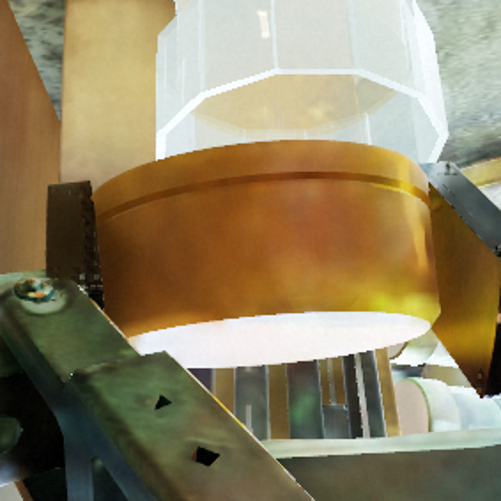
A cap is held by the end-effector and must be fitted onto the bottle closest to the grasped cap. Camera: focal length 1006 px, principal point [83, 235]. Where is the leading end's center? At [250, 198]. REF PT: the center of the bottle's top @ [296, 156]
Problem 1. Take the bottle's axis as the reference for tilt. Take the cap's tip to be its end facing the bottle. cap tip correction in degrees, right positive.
2

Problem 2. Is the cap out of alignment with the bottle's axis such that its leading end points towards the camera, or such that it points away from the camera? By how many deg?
Towards, 13°

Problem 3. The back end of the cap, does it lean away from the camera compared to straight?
Yes

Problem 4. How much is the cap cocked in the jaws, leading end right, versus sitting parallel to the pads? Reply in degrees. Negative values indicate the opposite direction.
+1

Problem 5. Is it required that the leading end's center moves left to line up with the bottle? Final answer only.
No

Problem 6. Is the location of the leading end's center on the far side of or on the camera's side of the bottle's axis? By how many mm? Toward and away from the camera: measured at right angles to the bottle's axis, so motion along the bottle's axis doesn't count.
Camera's side, 4 mm

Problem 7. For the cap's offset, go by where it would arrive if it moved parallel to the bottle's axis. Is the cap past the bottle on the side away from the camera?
No
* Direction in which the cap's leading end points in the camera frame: [-0.05, -0.96, 0.28]
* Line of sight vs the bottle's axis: 57°
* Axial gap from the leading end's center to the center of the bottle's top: 10 mm
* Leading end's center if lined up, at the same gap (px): [300, 206]
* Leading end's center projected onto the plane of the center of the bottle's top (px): [247, 147]
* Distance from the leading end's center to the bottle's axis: 9 mm
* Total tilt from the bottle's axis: 13°
